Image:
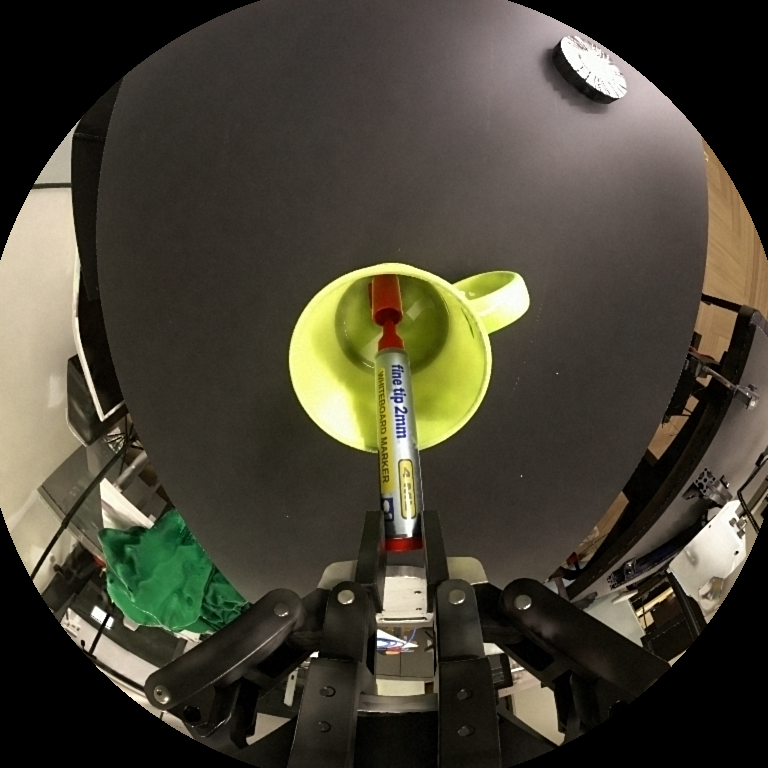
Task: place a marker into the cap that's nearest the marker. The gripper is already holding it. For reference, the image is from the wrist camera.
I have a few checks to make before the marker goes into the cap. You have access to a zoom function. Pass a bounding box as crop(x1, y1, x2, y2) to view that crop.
crop(330, 290, 430, 390)
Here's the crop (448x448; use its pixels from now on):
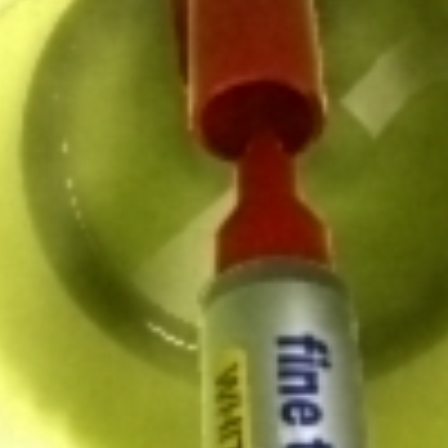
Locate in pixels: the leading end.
(262, 130)
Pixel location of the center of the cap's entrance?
(258, 122)
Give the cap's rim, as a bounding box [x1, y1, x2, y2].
[199, 82, 316, 160]
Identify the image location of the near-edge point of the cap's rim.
(255, 81)
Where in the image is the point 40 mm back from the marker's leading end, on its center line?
(283, 400)
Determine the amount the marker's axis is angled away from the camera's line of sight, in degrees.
48°
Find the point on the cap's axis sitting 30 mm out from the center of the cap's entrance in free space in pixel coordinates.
(269, 316)
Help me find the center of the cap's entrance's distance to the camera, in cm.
16.2 cm
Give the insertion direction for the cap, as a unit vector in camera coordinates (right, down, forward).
[-0.04, -0.88, 0.48]
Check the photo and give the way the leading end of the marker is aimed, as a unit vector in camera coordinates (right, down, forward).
[-0.05, -0.87, 0.48]
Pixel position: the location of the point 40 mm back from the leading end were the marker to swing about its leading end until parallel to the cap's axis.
(278, 402)
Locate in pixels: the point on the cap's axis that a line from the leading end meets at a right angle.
(258, 129)
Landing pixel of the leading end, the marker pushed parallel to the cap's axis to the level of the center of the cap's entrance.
(262, 123)
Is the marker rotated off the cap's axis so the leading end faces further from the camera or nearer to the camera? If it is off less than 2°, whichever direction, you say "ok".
ok
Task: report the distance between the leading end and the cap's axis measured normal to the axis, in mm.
0.5 mm
